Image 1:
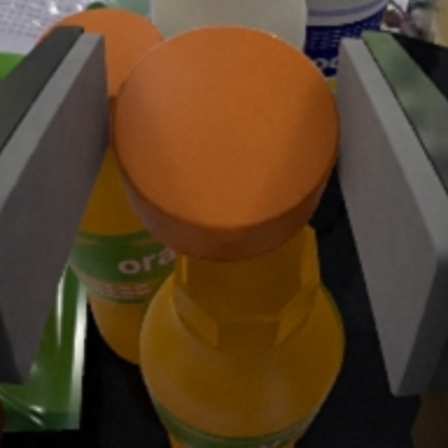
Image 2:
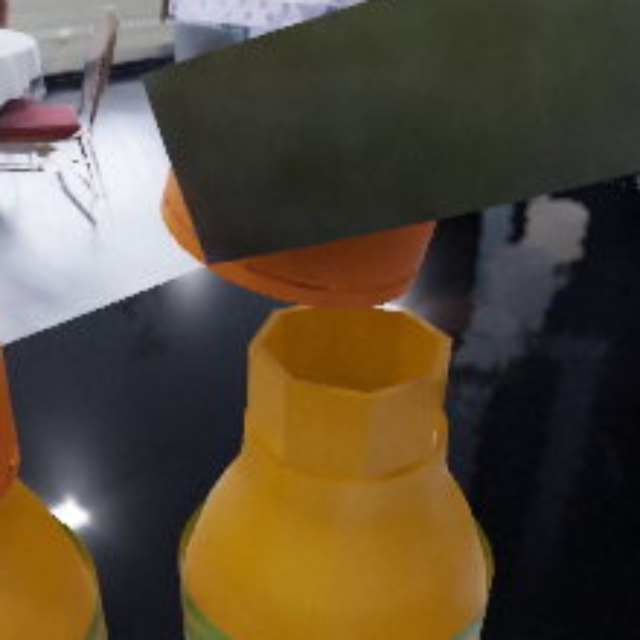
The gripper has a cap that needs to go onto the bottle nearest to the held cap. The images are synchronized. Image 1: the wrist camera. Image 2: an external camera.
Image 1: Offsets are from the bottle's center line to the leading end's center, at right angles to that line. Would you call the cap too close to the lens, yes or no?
No
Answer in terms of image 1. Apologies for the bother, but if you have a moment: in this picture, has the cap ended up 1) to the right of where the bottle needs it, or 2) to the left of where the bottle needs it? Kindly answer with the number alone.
2
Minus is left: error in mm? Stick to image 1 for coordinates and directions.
-4.3 mm
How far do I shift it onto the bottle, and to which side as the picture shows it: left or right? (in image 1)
4.3 mm to the right
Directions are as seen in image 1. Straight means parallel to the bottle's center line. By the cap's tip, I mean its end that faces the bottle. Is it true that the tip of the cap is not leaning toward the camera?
Yes
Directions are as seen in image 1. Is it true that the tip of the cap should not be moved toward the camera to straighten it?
No
